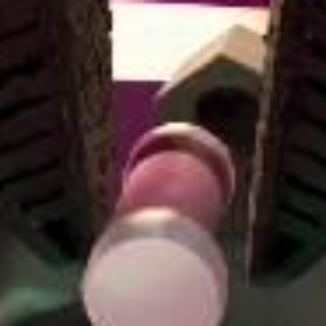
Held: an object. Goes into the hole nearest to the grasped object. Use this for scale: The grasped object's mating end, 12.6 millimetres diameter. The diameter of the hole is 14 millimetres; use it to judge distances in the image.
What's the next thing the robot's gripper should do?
Shift the object 3 mm to the right and 2 mm toward the bottom of the picture. Then push it straight in.
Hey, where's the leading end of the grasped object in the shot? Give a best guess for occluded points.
[181, 172]
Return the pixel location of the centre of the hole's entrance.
[228, 133]
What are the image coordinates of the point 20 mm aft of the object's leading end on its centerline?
[158, 227]
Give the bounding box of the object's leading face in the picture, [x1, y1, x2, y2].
[129, 121, 234, 222]
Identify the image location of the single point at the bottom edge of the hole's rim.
[229, 178]
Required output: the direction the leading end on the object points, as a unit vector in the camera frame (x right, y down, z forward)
[-0.01, -0.30, 0.95]
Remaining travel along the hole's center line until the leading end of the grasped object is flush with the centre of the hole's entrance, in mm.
Hard to tell when looking along the axis: roughly 29 to 45 mm. A side view would help.
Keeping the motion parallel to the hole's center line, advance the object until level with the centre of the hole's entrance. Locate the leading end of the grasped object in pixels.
[206, 118]
